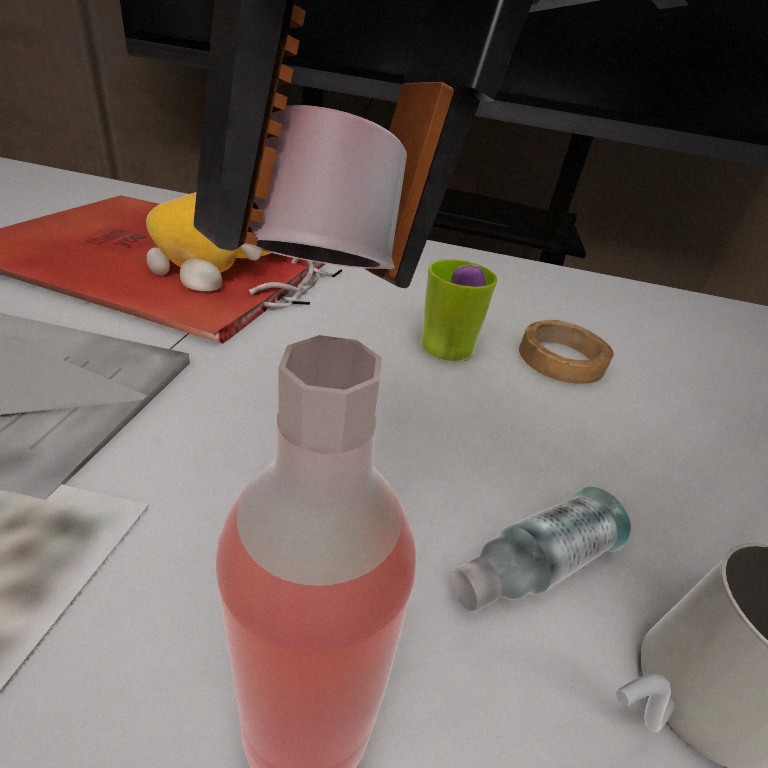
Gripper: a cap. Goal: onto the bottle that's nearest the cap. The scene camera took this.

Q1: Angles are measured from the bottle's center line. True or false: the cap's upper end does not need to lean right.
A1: true

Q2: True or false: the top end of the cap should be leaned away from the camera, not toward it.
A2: False

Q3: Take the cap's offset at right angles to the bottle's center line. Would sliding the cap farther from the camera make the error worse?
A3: Yes

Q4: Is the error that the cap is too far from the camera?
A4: Yes

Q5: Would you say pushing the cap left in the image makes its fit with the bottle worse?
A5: Yes

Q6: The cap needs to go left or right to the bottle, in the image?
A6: Right
